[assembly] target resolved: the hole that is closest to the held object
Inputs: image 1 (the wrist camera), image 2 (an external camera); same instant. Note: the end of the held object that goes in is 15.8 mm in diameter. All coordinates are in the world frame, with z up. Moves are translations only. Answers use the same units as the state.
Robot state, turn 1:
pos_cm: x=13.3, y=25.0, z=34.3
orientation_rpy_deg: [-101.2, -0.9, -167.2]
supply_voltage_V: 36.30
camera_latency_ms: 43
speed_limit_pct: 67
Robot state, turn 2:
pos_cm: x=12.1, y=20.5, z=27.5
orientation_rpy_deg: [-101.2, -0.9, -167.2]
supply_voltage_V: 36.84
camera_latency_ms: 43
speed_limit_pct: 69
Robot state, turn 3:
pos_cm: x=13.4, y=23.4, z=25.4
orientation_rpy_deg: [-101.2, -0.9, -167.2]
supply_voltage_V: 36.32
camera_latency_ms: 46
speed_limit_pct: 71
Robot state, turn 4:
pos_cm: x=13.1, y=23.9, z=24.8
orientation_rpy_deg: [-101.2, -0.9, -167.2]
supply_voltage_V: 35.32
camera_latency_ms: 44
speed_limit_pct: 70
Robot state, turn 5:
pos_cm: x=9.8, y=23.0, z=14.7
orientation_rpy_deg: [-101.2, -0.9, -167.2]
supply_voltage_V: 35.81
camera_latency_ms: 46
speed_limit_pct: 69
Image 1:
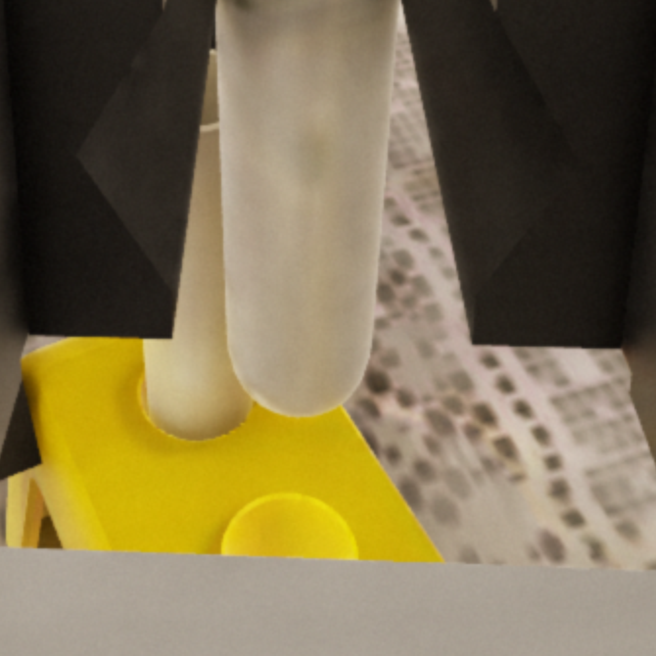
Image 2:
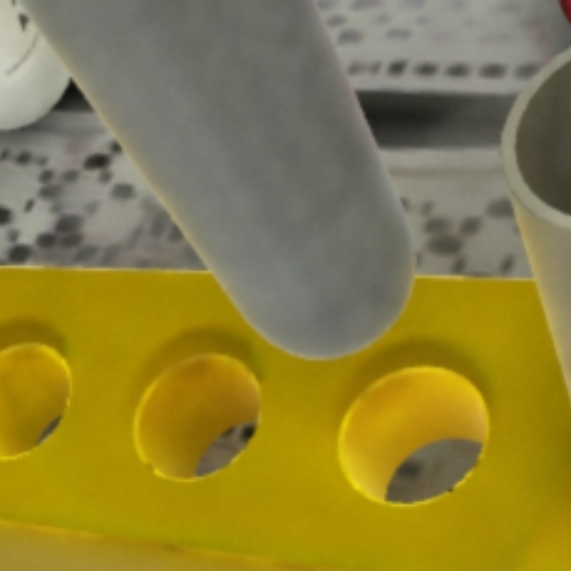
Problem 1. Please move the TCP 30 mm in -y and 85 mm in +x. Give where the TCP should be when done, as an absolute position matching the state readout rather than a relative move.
x=18.3, y=20.0, z=14.7
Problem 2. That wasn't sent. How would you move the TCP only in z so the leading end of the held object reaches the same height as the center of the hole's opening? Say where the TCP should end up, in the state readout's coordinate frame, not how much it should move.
x=9.8, y=23.0, z=11.6
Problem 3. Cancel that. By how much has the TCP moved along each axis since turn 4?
x=-3.3, y=-0.9, z=-10.1
